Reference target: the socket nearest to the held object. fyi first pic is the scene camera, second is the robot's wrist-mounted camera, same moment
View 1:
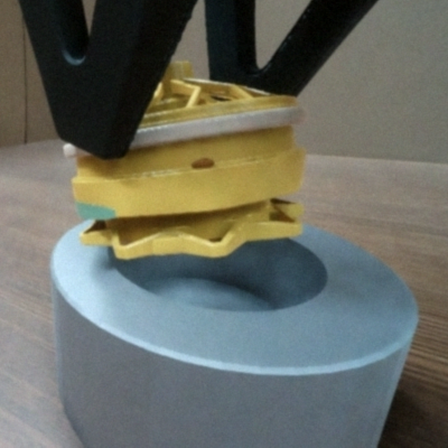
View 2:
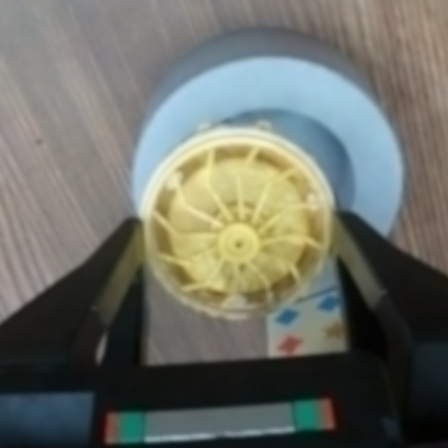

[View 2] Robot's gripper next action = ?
Swing the held object's tail end 12 degrees to the far side, pivoting on its leading end. Shift the held object 9 mm right and 1 mm to the far side. Then push it straight in.
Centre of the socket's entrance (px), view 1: [207, 250]
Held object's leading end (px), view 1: [185, 226]
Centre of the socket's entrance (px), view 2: [268, 190]
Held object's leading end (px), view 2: [237, 203]
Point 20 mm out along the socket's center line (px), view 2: [272, 223]
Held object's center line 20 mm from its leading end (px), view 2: [238, 224]
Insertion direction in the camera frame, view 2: [-0.05, -0.46, 0.89]
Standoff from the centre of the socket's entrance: 9 mm
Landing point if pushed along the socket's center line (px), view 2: [237, 189]
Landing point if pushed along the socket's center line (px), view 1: [182, 260]
